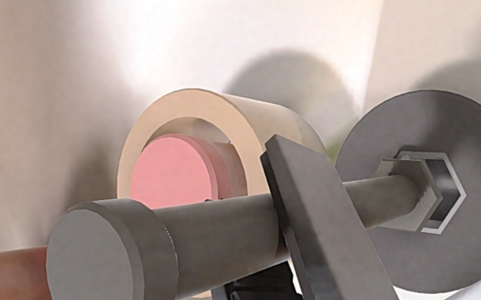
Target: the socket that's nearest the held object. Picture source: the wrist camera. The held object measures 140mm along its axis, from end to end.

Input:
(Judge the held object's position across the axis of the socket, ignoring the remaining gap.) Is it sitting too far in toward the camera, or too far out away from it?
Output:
Too far out away from it

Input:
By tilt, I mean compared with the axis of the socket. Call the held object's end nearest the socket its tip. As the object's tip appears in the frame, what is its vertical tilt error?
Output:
Tip tilted up

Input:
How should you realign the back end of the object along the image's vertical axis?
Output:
Tilt it up

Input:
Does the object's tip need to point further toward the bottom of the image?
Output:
Yes
